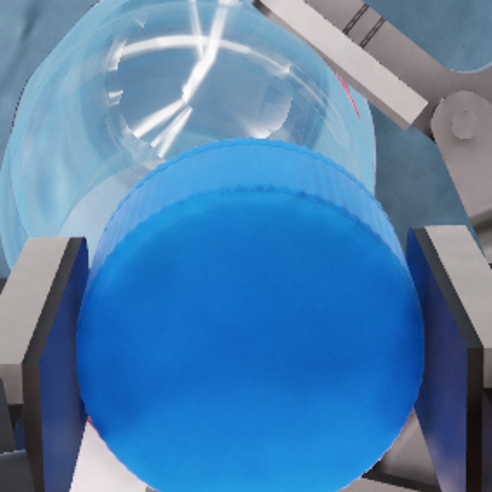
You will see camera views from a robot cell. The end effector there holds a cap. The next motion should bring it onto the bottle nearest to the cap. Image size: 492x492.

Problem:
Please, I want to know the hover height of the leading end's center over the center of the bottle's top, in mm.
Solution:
4.0
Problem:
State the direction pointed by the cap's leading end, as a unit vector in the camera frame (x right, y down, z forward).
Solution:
[-0.05, -0.16, 0.99]
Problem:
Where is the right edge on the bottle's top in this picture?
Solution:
(303,287)
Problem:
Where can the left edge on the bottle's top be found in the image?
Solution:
(46,281)
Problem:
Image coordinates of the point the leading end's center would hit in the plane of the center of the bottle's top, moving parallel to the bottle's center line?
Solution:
(248,278)
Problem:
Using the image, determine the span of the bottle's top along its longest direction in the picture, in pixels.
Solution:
256
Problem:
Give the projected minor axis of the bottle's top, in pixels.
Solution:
248
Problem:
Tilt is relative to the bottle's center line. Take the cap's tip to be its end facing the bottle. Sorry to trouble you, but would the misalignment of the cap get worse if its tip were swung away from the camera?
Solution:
No
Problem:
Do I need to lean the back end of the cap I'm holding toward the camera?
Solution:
Yes.
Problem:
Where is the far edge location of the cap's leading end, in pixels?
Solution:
(242,434)
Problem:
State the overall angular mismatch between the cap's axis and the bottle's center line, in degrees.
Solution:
5
